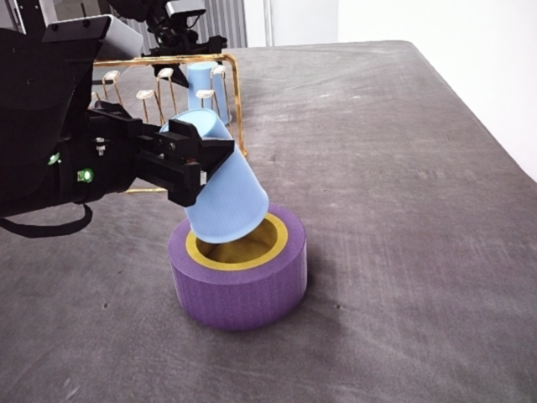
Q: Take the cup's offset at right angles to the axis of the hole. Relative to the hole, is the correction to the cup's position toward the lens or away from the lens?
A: Toward the lens

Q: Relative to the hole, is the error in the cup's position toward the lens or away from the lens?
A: Away from the lens

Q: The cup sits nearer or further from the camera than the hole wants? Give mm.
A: Further, 10 mm.

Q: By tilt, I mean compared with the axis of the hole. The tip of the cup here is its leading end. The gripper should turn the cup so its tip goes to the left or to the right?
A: So the tip goes to the left.

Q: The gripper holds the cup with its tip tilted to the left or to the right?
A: The tip is tilted to the right.

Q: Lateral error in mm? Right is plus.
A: -4 mm

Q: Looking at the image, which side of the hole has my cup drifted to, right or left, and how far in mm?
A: Left, 4 mm

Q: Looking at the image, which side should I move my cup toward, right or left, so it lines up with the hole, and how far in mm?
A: Right, 4 mm

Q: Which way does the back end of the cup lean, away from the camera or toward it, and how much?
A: Toward the camera, 9 degrees.
